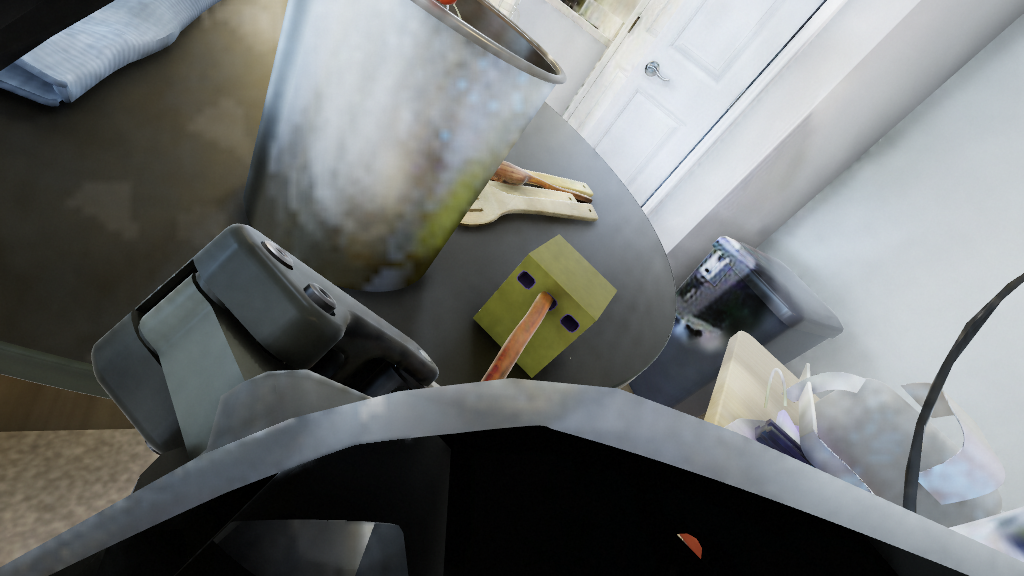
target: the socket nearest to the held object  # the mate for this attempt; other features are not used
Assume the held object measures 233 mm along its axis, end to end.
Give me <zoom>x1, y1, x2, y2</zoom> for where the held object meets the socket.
<zoom>500, 250, 600, 350</zoom>
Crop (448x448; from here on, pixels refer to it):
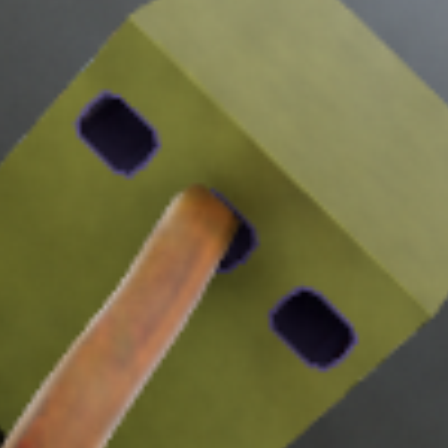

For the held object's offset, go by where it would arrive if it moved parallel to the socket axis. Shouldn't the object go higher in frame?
No

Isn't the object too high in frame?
Yes

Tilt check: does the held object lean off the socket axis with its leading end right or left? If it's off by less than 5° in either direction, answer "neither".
left
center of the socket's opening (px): (214, 230)
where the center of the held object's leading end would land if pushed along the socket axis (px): (208, 210)
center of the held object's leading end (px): (206, 212)
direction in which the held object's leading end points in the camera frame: [0.32, -0.36, 0.88]

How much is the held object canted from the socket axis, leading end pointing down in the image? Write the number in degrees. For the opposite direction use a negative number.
-2.0

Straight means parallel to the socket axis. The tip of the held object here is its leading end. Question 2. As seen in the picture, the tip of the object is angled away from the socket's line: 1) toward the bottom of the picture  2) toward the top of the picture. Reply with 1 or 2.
2
